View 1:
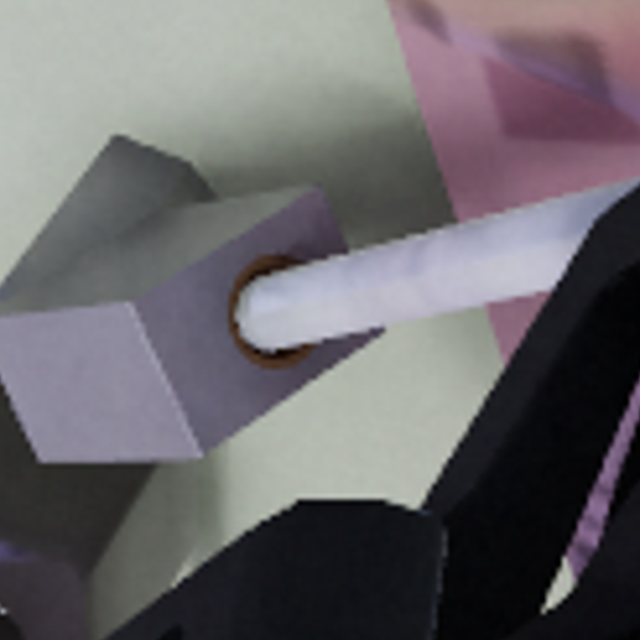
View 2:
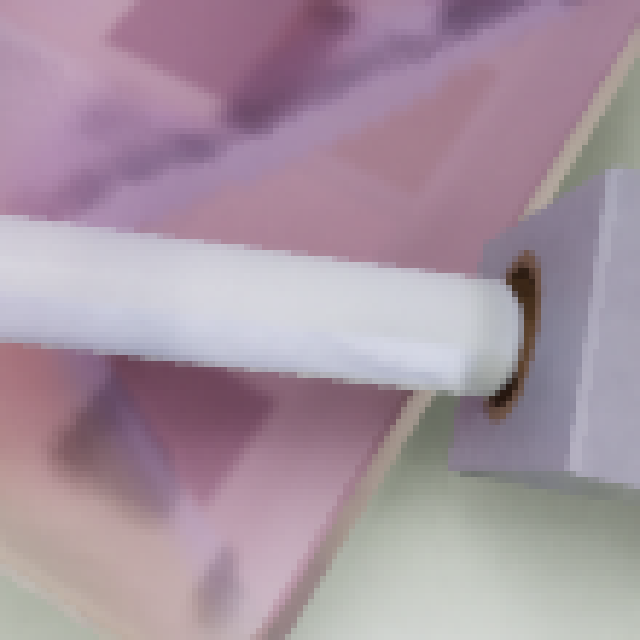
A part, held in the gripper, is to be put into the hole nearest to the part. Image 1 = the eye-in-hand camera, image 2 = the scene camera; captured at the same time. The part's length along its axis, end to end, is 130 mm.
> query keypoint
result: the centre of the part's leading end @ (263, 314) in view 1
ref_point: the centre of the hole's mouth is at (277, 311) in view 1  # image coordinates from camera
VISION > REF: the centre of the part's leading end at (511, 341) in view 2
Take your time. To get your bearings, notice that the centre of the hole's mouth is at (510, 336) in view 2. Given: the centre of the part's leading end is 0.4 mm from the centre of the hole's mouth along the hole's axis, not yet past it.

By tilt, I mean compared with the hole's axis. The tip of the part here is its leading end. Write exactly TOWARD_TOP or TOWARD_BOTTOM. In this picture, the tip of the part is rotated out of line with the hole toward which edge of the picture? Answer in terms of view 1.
TOWARD_BOTTOM
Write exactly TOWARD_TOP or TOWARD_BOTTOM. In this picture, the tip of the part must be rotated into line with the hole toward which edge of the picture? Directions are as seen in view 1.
TOWARD_TOP
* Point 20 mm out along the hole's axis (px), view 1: (388, 300)
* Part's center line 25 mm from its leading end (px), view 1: (398, 281)
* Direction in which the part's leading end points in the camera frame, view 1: [-0.58, 0.28, 0.77]
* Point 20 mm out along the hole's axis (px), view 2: (203, 273)
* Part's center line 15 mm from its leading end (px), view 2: (275, 311)
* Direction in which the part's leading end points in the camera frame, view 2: [0.97, 0.13, 0.19]
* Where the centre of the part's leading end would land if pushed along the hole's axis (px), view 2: (517, 342)
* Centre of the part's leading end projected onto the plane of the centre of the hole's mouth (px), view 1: (261, 314)
